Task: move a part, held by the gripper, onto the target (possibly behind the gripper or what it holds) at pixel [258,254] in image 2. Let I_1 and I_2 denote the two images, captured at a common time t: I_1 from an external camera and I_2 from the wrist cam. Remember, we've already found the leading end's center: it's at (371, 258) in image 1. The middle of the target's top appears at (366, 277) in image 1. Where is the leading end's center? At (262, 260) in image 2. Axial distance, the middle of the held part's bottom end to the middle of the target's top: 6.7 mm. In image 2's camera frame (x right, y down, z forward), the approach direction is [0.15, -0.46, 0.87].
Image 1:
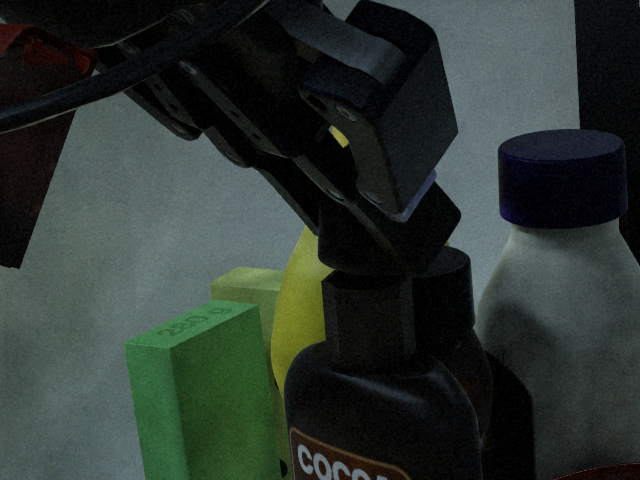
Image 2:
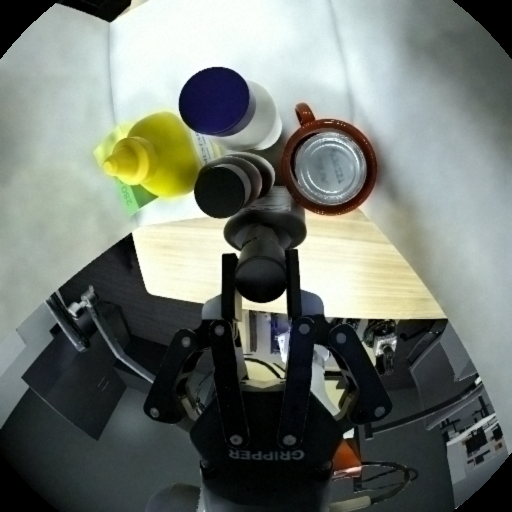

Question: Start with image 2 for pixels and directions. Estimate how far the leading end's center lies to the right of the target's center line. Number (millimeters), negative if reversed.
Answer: 4
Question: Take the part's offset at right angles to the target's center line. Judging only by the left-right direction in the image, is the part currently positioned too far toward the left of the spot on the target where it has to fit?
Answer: No
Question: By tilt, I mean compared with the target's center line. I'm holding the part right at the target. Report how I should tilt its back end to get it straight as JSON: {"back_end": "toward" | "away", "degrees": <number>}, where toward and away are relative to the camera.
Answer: {"back_end": "away", "degrees": 5}
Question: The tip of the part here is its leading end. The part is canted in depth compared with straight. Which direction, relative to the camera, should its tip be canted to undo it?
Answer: Toward the camera
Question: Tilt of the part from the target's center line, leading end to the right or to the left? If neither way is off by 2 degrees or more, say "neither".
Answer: Left
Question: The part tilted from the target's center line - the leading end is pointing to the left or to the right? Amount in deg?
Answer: Left, 4 degrees
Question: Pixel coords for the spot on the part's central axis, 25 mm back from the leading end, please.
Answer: (261, 279)
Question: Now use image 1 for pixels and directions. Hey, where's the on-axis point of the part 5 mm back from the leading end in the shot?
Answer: (372, 241)
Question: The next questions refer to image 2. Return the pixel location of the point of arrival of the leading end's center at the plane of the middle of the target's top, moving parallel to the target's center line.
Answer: (263, 255)
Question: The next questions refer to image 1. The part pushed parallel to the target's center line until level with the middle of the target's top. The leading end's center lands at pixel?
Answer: (373, 280)
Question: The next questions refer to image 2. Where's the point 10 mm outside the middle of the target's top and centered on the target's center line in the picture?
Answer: (255, 261)
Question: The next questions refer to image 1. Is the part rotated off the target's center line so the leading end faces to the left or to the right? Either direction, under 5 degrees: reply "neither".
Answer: Left
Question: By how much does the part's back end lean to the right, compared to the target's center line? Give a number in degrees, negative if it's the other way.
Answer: 6
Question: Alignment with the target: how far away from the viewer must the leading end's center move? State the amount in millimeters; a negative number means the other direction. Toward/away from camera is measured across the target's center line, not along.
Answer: 3
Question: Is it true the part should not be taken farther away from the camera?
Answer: No
